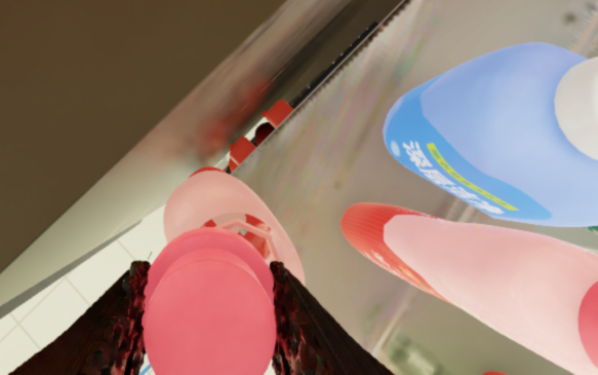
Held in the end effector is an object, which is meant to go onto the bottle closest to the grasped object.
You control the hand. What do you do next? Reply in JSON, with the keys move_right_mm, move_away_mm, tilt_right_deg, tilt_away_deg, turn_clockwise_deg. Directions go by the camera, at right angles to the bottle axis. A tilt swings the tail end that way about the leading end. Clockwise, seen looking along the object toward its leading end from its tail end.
{"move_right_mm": 9.0, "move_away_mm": -2.1, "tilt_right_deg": -1, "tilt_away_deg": 3, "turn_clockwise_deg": 0}
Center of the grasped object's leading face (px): (209, 293)
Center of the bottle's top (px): (237, 270)
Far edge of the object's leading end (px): (216, 364)
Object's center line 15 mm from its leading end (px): (209, 311)
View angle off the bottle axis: 16°
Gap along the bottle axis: 11.9 mm
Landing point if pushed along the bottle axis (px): (209, 279)
